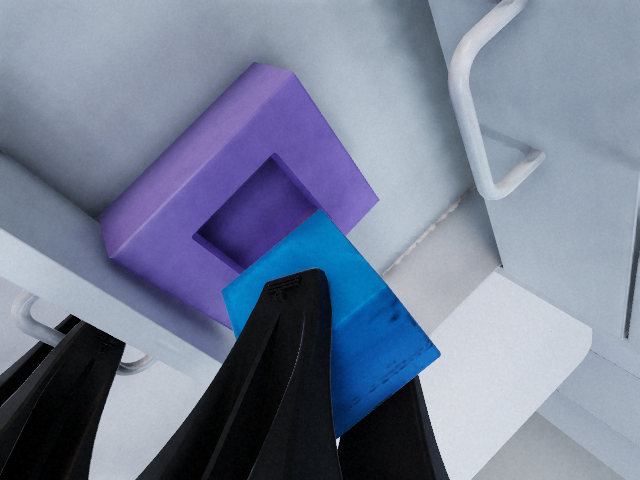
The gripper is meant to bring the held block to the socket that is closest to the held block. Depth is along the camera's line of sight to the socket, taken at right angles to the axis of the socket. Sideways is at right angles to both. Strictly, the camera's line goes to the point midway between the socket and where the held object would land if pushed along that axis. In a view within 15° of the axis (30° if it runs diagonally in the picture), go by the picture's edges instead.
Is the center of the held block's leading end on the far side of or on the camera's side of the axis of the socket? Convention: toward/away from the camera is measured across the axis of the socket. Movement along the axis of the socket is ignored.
far side
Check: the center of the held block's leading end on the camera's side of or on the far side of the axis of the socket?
far side
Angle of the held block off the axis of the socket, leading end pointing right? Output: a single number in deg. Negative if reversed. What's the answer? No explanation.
+9
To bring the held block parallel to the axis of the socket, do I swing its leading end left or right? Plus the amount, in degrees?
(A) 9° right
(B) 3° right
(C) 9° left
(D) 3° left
C
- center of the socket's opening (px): [268, 227]
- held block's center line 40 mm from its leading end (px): [347, 354]
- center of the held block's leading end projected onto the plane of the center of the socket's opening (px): [266, 242]
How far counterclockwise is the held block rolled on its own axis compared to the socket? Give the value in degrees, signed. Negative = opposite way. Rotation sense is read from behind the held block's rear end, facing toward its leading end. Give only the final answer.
-2
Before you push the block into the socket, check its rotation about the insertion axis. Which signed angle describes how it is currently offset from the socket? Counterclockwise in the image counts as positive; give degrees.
-2°
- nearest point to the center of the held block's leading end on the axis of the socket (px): [307, 265]
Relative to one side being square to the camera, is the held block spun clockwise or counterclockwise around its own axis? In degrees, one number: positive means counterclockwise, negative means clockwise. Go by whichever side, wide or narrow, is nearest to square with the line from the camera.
+11
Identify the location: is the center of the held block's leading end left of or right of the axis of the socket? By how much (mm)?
left, 6 mm
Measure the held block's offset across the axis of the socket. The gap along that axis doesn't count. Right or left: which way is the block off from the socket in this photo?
It's off to the left.
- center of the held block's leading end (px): [304, 282]
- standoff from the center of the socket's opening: 37 mm
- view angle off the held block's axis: 43°
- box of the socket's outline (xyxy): [190, 151, 333, 292]
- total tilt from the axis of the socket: 9°
